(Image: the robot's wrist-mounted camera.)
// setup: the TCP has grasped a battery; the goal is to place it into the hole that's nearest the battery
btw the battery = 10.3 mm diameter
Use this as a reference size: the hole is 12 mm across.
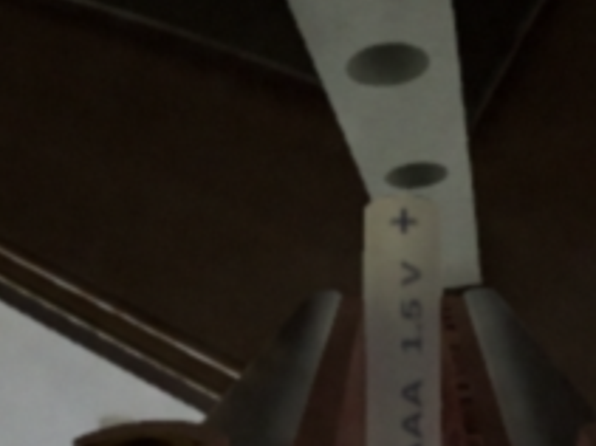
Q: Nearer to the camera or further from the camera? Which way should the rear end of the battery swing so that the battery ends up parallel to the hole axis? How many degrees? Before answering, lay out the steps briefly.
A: If it were straight, the battery would be seen about 68° from end-on
It's seen about 66° from end-on
Its rear end leans 68 - 66 = 2° nearer to the camera, so its leading end points further from the camera
Answer: Further, 2°
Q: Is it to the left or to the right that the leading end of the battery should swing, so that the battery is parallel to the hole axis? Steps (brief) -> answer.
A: Leading end at [402, 200]
30 mm back along its center line: [403, 415]
If it were straight, that would be at [427, 415]
The difference has a component of 24.0 px to the left
At about 7.75 px/mm, that's 24.0 / 7.75 = 3.1 mm
Its rear end leans asin(3.1 / 30) = 6° that way, so its leading end points to the right
Answer: Left
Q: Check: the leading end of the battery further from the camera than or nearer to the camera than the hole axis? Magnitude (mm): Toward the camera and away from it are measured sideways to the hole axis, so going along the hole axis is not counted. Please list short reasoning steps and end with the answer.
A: Leading end at [402, 200], hole at [387, 65]
Gap along the axis ≈ 20.5 mm
Pushed straight in, it lands at [387, 74]
Its miss has a component of 8.9 px further from the camera
Scale that way ≈ 3.49 px/mm
Offset = 8.9 / 3.49 = 2.6 mm
Answer: Further, 2.6 mm
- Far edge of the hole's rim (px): [390, 86]
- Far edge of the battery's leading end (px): [404, 214]
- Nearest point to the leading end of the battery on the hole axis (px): [403, 193]
